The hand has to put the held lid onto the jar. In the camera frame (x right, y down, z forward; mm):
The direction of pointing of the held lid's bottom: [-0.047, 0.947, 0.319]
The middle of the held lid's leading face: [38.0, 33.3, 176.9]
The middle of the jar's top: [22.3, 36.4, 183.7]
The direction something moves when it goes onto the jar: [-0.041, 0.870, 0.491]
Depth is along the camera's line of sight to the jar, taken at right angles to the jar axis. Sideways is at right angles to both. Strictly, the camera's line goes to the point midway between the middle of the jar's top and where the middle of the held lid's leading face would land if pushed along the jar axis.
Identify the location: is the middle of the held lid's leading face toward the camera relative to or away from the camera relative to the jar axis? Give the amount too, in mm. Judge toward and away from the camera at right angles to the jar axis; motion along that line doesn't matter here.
Toward, 0.5 mm
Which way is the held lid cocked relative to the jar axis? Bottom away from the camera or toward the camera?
Toward
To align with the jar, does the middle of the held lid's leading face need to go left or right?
Left
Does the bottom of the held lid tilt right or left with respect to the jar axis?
Right
